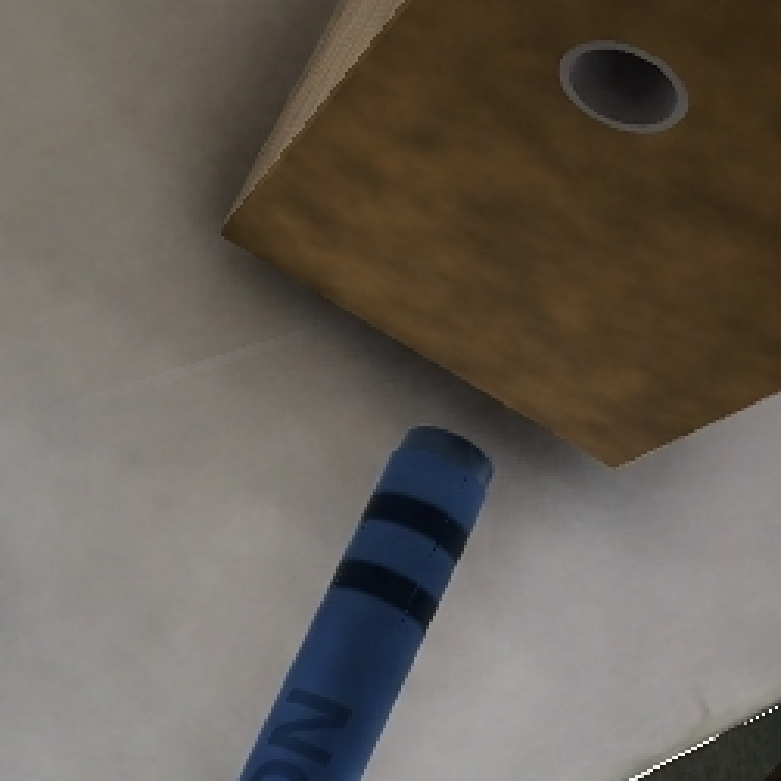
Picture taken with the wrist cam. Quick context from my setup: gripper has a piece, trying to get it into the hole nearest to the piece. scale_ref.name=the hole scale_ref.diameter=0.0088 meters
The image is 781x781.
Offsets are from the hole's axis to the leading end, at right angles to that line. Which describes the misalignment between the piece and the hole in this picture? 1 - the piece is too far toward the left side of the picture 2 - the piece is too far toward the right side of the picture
1
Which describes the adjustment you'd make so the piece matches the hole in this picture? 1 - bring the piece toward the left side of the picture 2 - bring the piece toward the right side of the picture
2
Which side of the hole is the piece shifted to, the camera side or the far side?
The far side, 5.2 mm.
